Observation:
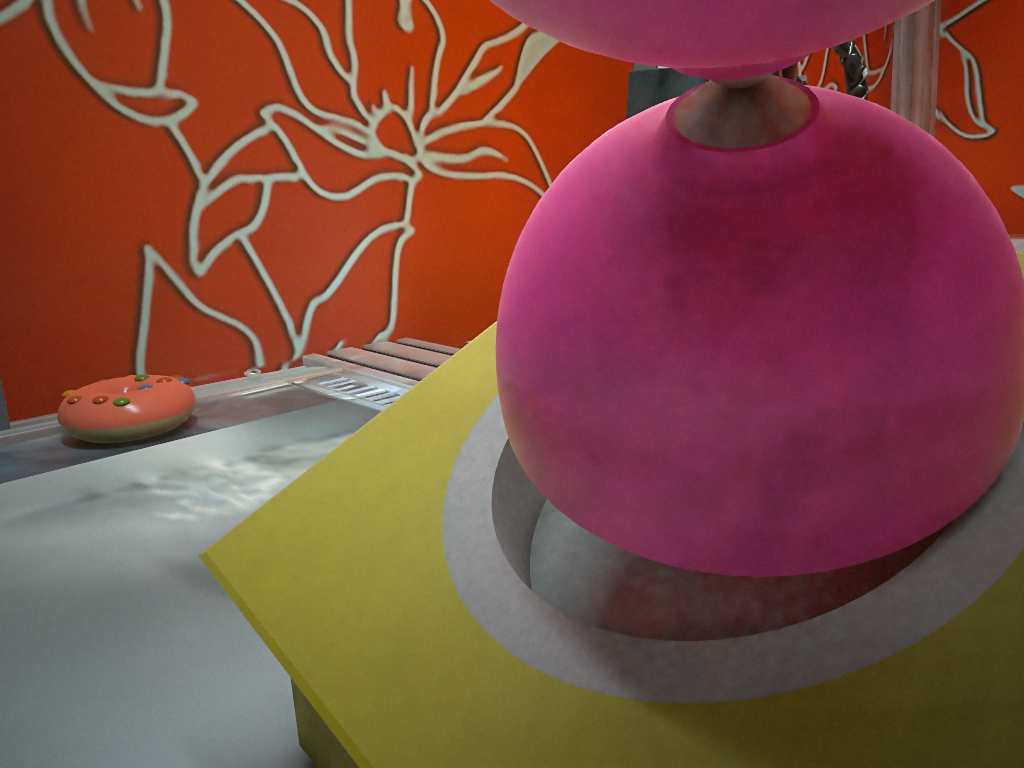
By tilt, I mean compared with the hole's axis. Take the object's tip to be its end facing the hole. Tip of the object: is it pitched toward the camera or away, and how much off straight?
Away, 7.9°

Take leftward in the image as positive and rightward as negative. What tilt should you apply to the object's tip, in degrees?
-10.3°

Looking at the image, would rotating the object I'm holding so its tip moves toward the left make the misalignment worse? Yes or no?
Yes

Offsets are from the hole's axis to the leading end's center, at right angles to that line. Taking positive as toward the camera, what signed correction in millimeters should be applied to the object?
+1.8 mm

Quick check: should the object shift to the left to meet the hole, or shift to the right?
It should shift to the left.

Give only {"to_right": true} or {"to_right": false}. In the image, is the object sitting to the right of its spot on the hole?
{"to_right": true}

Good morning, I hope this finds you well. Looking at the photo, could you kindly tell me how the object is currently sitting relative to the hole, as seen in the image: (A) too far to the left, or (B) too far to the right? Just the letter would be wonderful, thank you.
B
